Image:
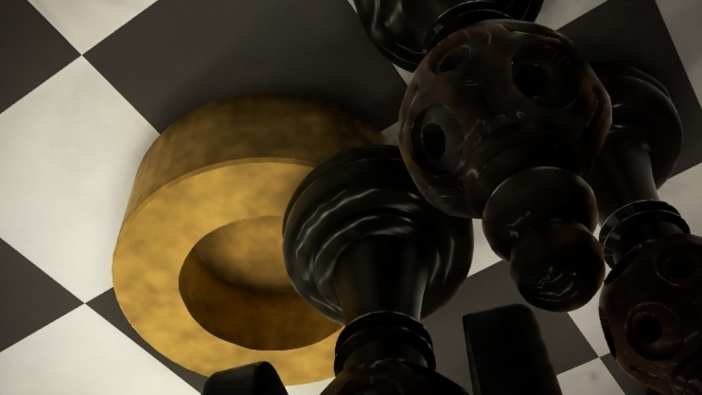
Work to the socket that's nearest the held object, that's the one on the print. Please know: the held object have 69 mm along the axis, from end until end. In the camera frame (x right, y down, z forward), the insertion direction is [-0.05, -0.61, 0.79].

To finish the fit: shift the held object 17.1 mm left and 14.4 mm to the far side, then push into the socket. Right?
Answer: No. Tilt the held object's back end 2° right and 5° to the far side, pivoting on its leading end. Then make that move, and slide it straight in.
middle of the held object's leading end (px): (378, 225)
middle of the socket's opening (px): (272, 288)
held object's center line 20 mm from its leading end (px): (384, 314)
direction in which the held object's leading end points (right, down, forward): [0.00, -0.53, 0.85]
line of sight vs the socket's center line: 45°
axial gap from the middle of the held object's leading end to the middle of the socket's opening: 2.1 mm
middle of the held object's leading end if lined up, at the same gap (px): (271, 297)
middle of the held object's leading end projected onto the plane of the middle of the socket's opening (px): (376, 216)
